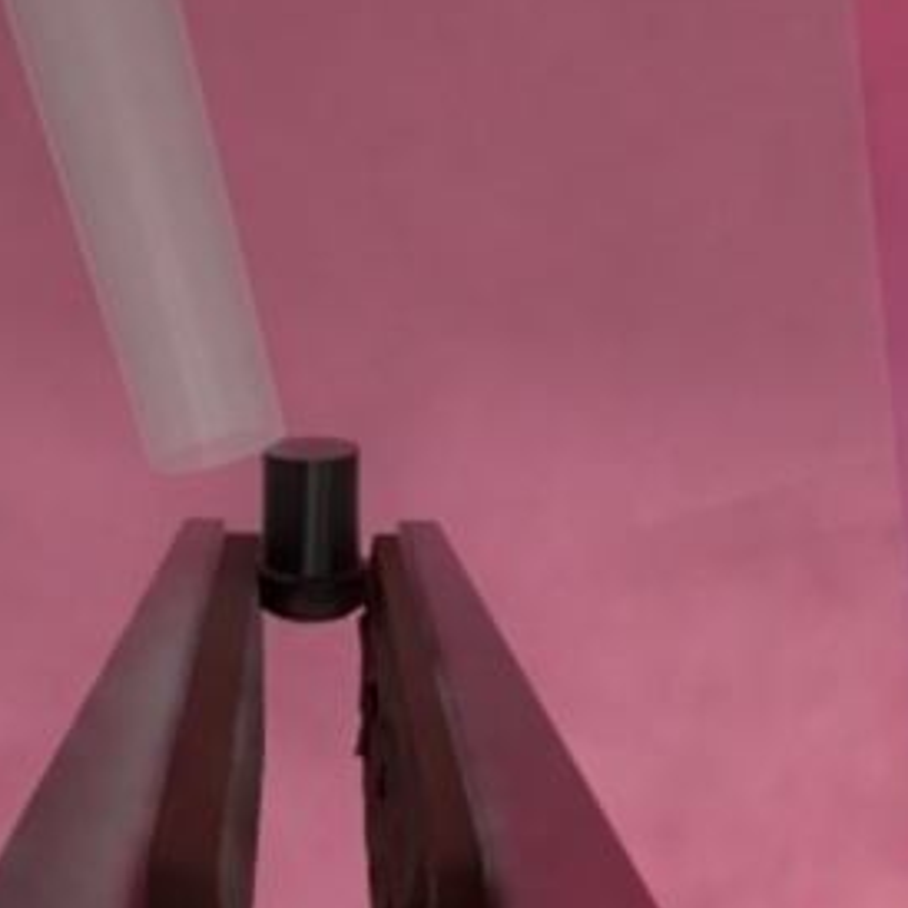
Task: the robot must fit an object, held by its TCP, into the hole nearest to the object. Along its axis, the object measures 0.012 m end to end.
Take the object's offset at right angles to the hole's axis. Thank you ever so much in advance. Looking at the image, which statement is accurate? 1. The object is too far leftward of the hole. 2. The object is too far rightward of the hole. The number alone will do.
2
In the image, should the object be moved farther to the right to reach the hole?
No
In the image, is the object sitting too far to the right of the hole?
Yes
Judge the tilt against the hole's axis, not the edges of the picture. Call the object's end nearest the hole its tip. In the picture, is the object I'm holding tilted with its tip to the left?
No
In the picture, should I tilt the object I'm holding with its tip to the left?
Yes
